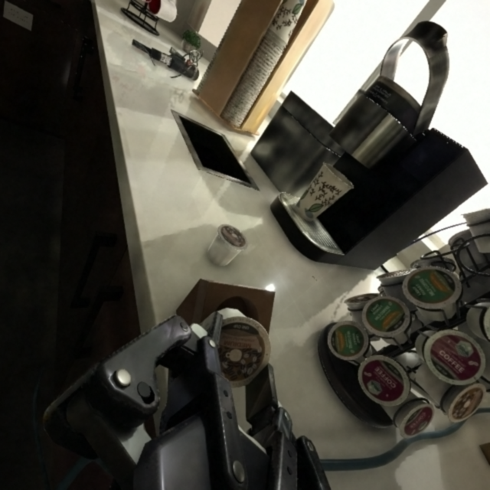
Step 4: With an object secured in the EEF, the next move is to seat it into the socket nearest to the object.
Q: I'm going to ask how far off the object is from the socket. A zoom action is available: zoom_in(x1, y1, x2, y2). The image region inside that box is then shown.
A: zoom_in(160, 270, 280, 390)
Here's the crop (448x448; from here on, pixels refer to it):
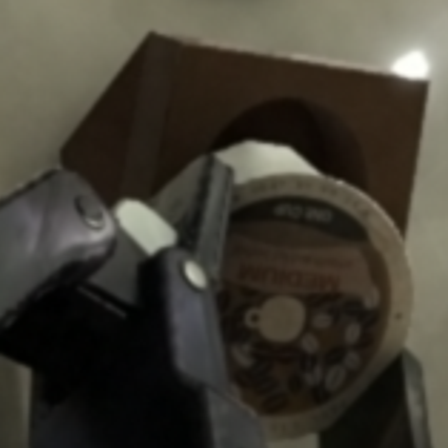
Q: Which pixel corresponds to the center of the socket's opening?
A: x=284, y=190
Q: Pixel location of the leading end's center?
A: x=251, y=219
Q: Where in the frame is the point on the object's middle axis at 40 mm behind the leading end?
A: x=279, y=296
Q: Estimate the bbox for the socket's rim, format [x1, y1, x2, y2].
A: [196, 98, 367, 283]
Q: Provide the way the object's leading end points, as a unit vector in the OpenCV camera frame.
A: [-0.20, -0.05, 0.98]
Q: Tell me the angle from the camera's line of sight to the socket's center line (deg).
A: 24 deg
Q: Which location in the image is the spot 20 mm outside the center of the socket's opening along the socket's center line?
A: x=314, y=210
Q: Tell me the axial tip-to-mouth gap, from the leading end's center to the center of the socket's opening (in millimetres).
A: 5 mm
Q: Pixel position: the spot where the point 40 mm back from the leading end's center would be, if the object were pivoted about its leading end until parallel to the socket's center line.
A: x=314, y=272
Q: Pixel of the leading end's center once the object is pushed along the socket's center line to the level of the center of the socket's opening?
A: x=245, y=214
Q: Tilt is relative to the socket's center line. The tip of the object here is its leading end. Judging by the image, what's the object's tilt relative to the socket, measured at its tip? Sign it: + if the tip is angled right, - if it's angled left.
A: 10°
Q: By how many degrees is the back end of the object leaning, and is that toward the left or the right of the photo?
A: 10°, toward the left.
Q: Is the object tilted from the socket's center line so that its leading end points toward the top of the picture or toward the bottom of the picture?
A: Up
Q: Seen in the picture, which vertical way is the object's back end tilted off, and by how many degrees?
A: Down, 6°
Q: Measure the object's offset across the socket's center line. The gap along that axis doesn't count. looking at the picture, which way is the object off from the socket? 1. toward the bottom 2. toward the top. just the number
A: 1
